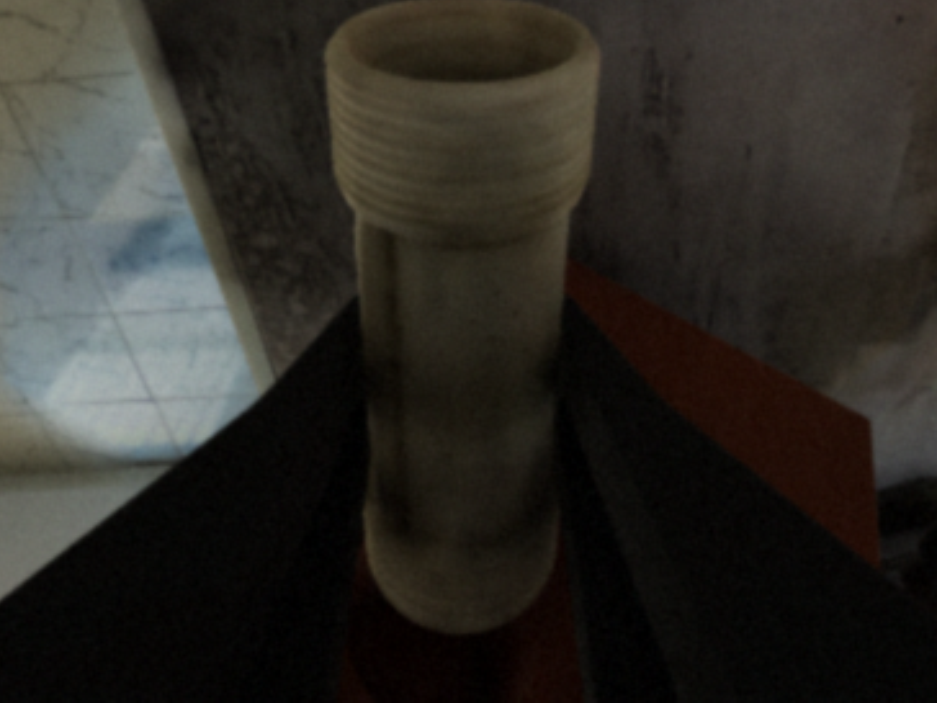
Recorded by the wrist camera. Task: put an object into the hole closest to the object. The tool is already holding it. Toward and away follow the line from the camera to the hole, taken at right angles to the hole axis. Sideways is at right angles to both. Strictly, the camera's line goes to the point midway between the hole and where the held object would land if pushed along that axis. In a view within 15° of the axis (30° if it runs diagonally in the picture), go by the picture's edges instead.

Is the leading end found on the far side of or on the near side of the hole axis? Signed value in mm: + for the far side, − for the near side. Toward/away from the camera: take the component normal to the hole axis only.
4.3
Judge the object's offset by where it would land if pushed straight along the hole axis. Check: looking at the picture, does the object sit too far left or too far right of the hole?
Too far left
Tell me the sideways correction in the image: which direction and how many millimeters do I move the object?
Right, 2.4 mm
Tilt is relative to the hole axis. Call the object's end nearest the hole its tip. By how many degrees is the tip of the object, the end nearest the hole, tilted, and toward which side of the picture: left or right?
15° to the right
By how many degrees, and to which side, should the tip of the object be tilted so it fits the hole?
15° to the left
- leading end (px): [461, 533]
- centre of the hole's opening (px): [444, 605]
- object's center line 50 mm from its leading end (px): [462, 293]
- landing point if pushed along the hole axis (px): [443, 572]
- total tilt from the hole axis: 15°
